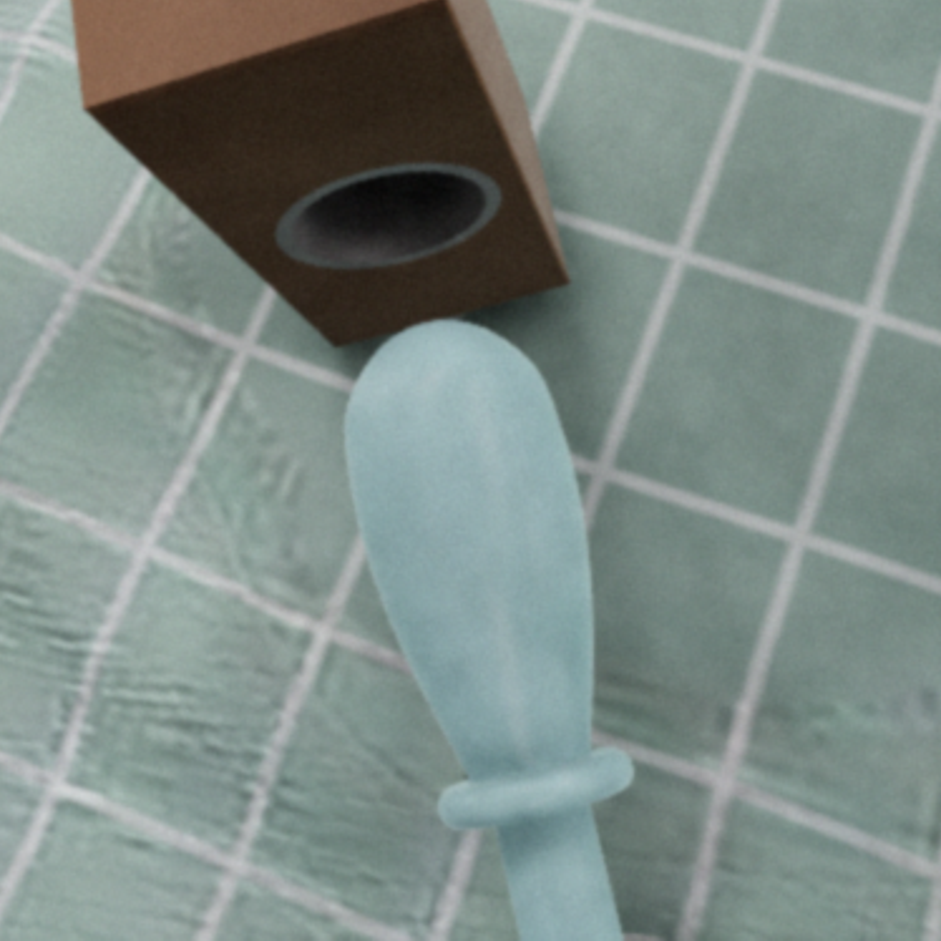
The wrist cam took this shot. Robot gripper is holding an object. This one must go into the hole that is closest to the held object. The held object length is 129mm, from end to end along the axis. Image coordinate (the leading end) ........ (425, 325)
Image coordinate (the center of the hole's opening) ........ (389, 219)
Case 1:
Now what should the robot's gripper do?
Tilt the object's rear end 6 degrees towards the camera, pivoting on its leading end. Shift the object 2 mm left and 17 mm away from the camera. Then guide it straight in.
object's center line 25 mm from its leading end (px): (464, 489)
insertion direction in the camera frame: [-0.19, -0.92, 0.35]
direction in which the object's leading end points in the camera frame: [-0.22, -0.94, 0.25]
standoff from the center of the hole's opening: 26 mm
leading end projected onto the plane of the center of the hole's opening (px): (393, 170)
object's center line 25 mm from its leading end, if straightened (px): (458, 487)
